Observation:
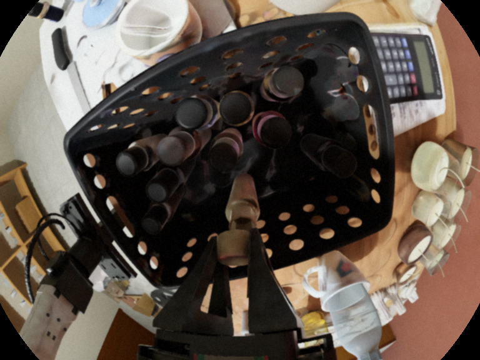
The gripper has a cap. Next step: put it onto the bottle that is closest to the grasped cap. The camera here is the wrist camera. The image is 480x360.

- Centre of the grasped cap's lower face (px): (235, 236)
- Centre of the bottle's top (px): (242, 226)
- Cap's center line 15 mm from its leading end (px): (236, 255)
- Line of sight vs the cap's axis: 64.3°
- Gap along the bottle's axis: 12.6 mm
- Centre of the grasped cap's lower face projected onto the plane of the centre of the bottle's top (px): (235, 226)
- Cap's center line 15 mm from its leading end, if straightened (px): (234, 250)
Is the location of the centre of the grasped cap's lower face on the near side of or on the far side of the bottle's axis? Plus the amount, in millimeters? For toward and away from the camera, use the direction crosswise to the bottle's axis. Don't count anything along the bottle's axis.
0.2 mm to the far side
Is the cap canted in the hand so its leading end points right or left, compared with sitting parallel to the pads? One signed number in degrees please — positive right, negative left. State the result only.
+0.3
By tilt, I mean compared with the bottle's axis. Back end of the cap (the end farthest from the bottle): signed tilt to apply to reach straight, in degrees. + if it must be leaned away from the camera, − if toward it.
-24.2°
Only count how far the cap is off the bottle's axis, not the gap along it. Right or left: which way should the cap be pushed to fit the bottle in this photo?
It should be pushed to the right.
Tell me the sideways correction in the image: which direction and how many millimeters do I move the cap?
Right, 5.5 mm
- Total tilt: 24.6°
